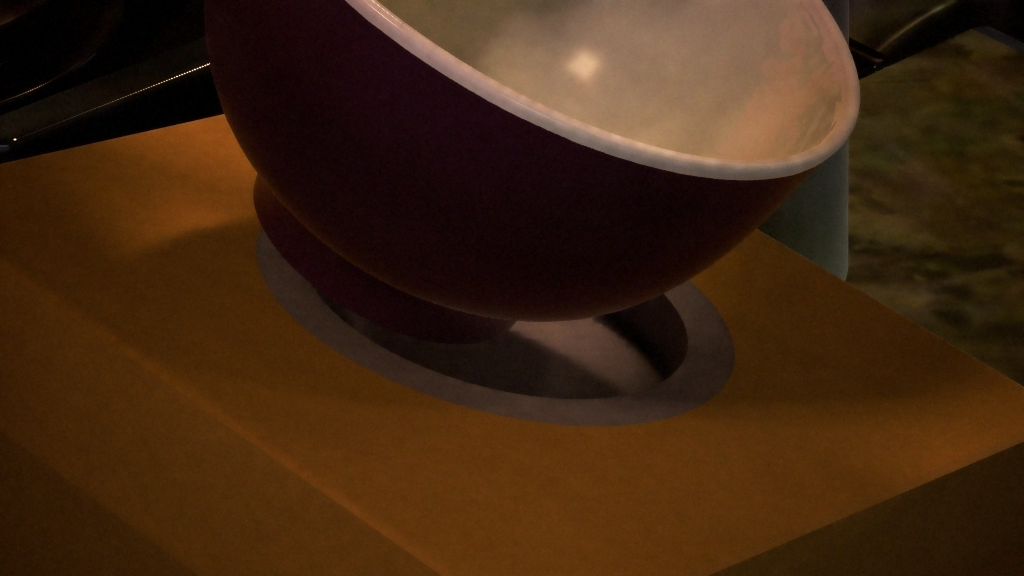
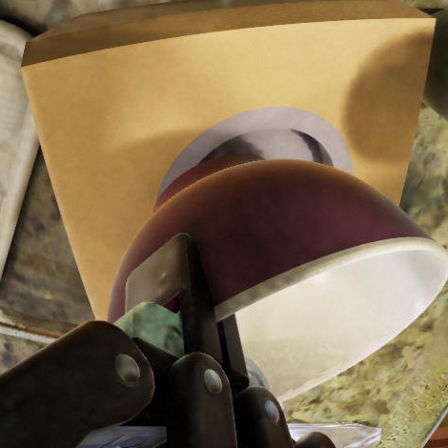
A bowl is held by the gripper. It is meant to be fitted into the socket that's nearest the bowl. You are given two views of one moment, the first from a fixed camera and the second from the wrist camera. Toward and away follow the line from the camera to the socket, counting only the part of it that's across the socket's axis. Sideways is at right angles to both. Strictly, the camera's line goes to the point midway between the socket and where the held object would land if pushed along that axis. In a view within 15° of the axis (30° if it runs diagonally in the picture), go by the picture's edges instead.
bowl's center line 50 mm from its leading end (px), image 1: (519, 17)
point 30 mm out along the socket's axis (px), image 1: (539, 145)
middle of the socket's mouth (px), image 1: (497, 296)
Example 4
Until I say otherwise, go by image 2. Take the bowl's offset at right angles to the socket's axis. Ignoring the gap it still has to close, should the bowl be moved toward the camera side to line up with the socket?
No
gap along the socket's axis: 8.9 mm
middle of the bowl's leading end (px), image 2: (218, 204)
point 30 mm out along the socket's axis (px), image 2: (288, 250)
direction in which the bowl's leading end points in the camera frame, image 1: [-0.45, 0.75, 0.49]
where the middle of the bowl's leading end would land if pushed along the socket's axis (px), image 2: (211, 191)
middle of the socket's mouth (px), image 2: (259, 202)
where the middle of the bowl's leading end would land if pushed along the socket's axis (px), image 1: (377, 289)
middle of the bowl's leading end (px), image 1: (388, 244)
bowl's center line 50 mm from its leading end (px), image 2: (273, 319)
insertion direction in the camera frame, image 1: [-0.24, 0.87, 0.44]
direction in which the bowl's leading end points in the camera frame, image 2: [-0.35, -0.76, 0.54]
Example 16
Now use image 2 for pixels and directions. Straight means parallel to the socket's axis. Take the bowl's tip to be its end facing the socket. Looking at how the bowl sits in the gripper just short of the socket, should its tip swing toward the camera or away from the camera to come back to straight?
Its tip should swing 14° away from the camera.
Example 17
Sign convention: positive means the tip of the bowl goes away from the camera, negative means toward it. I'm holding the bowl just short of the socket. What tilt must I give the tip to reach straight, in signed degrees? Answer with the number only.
14
